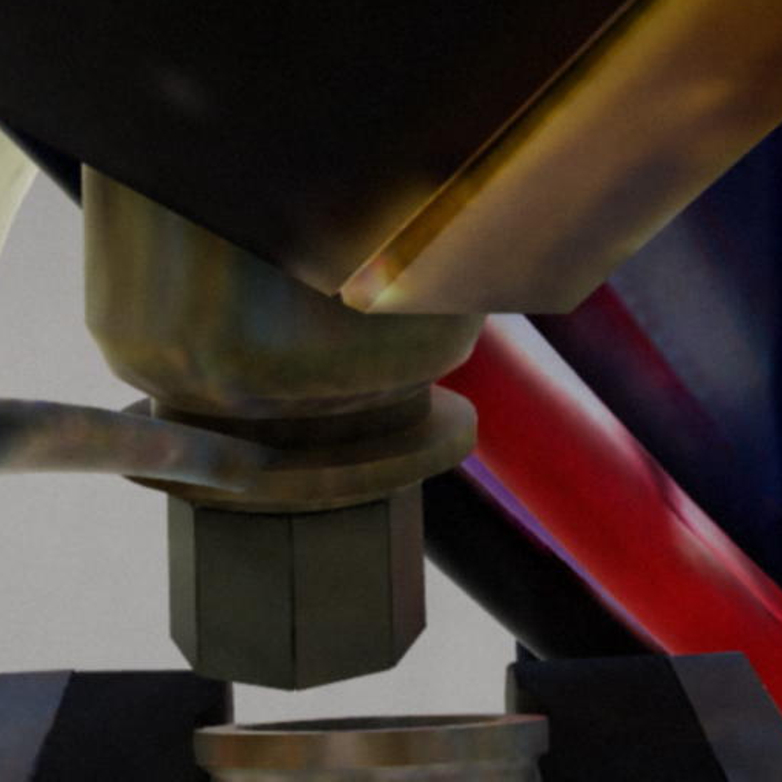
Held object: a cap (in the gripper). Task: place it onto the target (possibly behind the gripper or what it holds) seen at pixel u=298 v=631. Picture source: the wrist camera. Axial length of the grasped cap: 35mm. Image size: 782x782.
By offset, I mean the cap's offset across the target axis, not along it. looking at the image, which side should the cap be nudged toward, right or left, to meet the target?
left
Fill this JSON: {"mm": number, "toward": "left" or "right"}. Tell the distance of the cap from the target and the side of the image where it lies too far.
{"mm": 3.8, "toward": "right"}
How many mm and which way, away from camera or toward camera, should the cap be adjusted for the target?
2.6 mm toward the camera.
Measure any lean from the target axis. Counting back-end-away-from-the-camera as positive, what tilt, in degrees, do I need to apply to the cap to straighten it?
23 degrees
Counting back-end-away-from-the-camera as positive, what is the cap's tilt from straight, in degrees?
-23 degrees
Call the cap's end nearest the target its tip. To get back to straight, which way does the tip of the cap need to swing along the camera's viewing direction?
Toward the camera
